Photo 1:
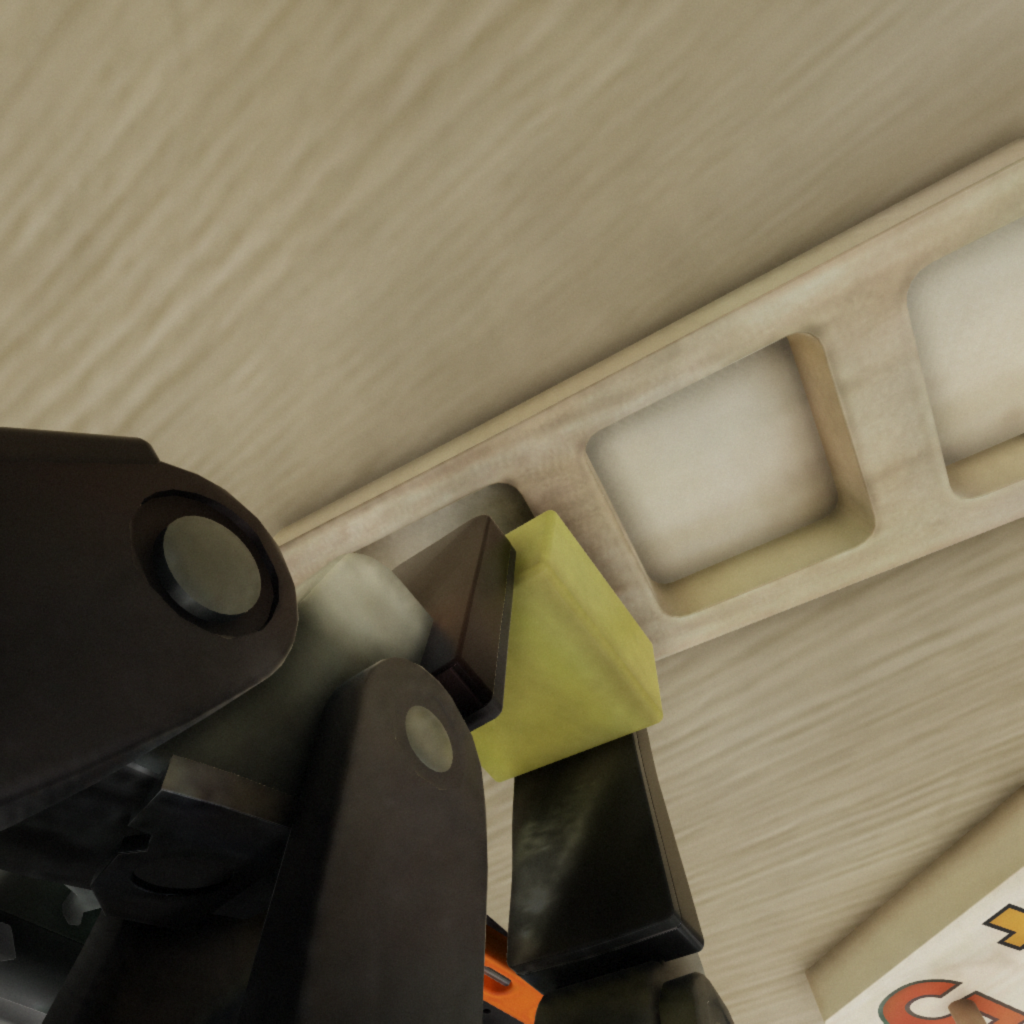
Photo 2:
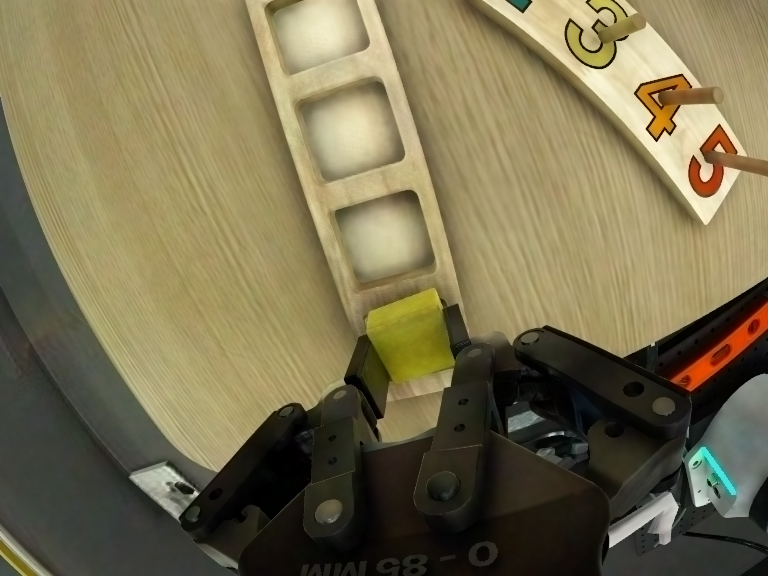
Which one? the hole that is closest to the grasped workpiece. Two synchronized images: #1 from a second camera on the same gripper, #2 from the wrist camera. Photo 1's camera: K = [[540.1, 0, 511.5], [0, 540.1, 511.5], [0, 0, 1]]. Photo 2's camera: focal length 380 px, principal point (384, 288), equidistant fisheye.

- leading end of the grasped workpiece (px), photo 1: (529, 616)
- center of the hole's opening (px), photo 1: (470, 609)
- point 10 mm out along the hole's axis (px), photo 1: (464, 643)
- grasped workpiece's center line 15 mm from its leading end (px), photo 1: (519, 678)
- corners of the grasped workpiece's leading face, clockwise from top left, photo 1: (406, 589), (553, 504), (654, 644), (510, 706)
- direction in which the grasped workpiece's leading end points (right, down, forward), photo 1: [0.13, -0.44, 0.89]
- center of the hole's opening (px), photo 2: (414, 342)
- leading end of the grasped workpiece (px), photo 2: (413, 326)
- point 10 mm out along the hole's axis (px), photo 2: (414, 352)
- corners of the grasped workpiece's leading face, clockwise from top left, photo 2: (367, 311), (434, 286), (457, 341), (395, 362)
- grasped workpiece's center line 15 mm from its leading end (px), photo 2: (415, 345)
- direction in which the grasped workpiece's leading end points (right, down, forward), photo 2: [0.03, -0.44, 0.90]
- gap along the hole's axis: 6 mm
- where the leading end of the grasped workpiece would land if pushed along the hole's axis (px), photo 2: (413, 320)
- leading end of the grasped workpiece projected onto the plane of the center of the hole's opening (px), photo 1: (529, 597)
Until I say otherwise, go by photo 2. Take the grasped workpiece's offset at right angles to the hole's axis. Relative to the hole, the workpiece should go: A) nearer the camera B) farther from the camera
B
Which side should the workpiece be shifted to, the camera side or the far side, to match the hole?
The far side, 11 mm.
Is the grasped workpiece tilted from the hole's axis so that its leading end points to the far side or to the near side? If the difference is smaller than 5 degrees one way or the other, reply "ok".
near side
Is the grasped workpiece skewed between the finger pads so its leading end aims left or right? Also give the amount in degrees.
0 degrees
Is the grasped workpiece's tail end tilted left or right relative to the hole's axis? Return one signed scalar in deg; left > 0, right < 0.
-1
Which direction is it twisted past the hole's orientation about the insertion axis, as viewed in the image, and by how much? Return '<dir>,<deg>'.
counterclockwise,8
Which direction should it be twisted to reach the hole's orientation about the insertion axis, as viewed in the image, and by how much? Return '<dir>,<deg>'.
clockwise,8
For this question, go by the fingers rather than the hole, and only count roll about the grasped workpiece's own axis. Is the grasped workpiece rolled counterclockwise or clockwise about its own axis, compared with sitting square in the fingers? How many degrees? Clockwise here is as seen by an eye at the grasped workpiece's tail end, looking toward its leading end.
counterclockwise, 1 degree
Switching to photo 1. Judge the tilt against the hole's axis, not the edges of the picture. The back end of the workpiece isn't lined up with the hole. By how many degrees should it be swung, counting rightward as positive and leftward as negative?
+5°
